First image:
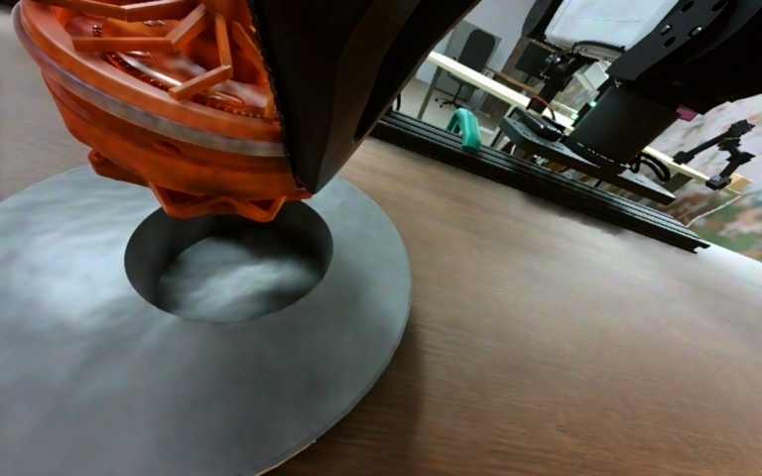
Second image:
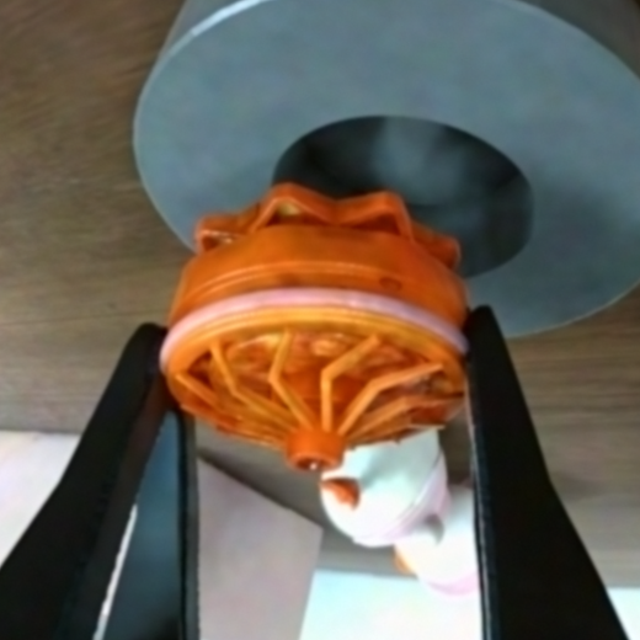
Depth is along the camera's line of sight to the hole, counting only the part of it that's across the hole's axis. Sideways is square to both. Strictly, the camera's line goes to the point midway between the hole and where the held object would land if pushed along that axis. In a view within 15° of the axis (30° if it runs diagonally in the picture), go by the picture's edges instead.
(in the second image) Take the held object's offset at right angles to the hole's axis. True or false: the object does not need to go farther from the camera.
False
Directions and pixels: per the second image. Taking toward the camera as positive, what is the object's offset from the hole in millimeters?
4.1 mm
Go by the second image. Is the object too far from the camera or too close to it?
Too close to the camera, by 4.1 mm.
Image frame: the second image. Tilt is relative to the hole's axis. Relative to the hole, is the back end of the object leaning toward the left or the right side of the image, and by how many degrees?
Toward the right side, 8 degrees
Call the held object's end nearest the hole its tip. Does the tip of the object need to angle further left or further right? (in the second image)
Further right
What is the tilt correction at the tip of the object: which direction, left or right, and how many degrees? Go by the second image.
Right, 8°
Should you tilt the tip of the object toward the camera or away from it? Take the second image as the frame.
toward
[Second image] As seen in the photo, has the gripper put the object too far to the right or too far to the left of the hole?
It has put it too far to the left.
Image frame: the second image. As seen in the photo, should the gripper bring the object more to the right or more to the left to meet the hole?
It should bring it more to the right.
